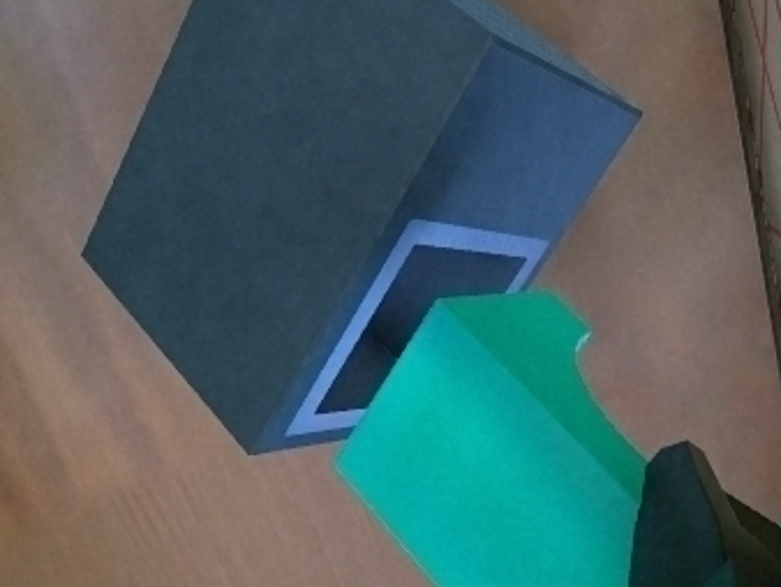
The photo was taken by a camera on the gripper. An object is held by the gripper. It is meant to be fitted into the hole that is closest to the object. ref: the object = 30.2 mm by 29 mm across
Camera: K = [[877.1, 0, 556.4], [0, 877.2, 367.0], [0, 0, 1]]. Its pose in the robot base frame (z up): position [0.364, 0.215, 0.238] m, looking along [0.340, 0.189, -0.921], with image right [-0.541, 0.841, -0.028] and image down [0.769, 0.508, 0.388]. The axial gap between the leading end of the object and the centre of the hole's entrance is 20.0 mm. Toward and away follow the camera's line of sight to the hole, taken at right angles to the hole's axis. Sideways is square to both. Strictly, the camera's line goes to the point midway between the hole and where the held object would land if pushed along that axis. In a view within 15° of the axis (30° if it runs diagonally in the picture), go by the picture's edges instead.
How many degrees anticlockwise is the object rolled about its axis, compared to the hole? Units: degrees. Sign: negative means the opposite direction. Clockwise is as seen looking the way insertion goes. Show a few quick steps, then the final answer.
Across its leading end, its midline runs from (396,442) to (497,292)
Matched to the hole, that would run from (393,443) to (501,292)
So it's rolled about 4° anticlockwise
So: 4
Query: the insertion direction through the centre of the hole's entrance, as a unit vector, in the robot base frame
[0.00, -0.83, -0.55]
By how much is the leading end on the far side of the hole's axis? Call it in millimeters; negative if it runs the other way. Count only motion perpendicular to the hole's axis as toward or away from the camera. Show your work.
Leading end at (444,371), hole at (426,332)
Gap along the axis ≈ 20.0 mm
Pushed straight in, it lands at (362,288)
Its miss has a component of 75.4 px nearer to the camera
Scale that way ≈ 3.04 px/mm
Offset = 75.4 / 3.04 = 24.8 mm
So: -24.8
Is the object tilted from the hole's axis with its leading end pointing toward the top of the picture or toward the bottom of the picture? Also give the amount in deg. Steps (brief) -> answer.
Leading end at (444,371)
30 mm back along its center line: (584,518)
If it were straight, that would be at (587,512)
The difference has a component of 5.7 px toward the bottom of the picture
At about 7.38 px/mm, that's 5.7 / 7.38 = 0.8 mm
Its tail end leans asin(0.8 / 30) = 2° that way, so its leading end points toward the top of the picture
So: 2 deg up
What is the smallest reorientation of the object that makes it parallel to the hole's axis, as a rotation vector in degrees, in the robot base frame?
[2, -1, 2]
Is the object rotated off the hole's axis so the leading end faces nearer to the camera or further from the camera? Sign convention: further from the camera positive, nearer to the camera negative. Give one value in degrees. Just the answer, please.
-3
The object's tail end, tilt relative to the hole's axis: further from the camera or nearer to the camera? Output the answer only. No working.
further
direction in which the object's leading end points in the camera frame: [-0.68, -0.67, 0.30]
